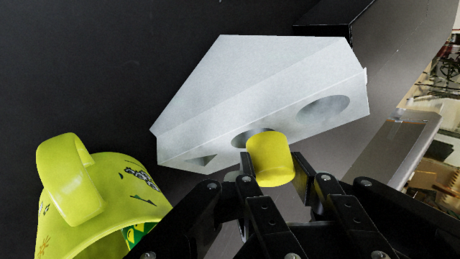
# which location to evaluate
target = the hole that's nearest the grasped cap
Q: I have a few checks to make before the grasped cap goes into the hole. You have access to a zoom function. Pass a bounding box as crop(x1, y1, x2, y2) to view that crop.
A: crop(200, 110, 310, 220)
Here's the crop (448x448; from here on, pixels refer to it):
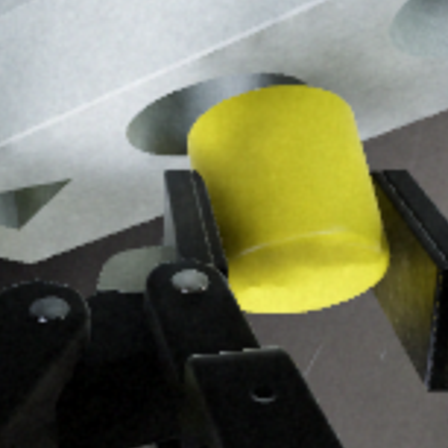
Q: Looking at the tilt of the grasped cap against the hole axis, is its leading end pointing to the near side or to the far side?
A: far side
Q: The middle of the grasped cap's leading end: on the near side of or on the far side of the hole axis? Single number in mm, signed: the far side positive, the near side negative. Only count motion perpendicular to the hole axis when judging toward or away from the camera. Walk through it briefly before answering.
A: Leading end at (270, 134), hole at (219, 118)
Gap along the axis ≈ 4.0 mm
Pushed straight in, it lands at (265, 114)
Its miss has a component of 7.8 px to the far side
Scale that way ≈ 2.01 px/mm
Offset = 7.8 / 2.01 = 3.9 mm
=> +3.9
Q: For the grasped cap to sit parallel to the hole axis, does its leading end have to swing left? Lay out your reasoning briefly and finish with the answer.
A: Leading end at (270, 134)
20 mm back along its center line: (289, 229)
If it were straight, that would be at (297, 236)
The difference has a component of 6.9 px left
At about 5.75 px/mm, that's 6.9 / 5.75 = 1.2 mm
Its tail end leans asin(1.2 / 20) = 3° that way, so its leading end points right
=> yes
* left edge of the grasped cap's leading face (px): (188, 149)
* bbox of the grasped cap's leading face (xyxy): [187, 84, 353, 177]
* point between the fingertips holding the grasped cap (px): (280, 214)
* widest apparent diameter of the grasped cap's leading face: 169 px
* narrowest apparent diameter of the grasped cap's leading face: 89 px
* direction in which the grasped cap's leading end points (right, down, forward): [-0.07, -0.80, 0.60]
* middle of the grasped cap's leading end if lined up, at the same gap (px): (223, 137)
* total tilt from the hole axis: 12°
